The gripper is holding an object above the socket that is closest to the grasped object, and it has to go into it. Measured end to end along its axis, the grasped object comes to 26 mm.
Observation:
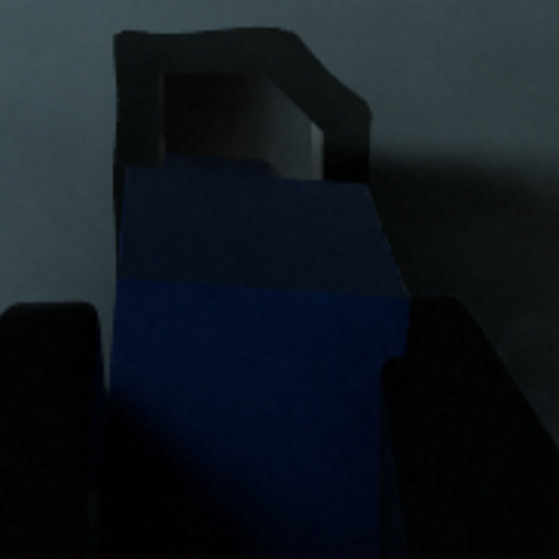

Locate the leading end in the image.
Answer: (222, 296)

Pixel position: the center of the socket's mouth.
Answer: (241, 223)

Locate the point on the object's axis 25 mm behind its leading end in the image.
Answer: (232, 508)

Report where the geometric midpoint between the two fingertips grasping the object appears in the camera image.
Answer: (203, 360)

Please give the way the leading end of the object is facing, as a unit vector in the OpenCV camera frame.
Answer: [-0.05, -0.26, 0.97]

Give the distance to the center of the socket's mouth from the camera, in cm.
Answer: 10.2 cm

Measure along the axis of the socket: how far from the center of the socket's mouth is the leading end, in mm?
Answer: Unclear from nearly end-on: probably 0 to 10 mm. A side view would help.

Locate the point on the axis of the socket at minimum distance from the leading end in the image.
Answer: (244, 244)

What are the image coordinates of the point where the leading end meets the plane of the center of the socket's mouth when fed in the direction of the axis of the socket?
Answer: (220, 271)

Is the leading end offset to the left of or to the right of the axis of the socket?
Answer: Left

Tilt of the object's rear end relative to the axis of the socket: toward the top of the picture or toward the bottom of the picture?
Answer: Down

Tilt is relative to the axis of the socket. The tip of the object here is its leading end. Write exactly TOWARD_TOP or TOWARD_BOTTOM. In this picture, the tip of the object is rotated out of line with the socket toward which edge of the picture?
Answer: TOWARD_TOP

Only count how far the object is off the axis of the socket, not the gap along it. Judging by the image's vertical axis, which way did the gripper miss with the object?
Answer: Down

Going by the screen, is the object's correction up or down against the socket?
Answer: The correction is up on the screen.
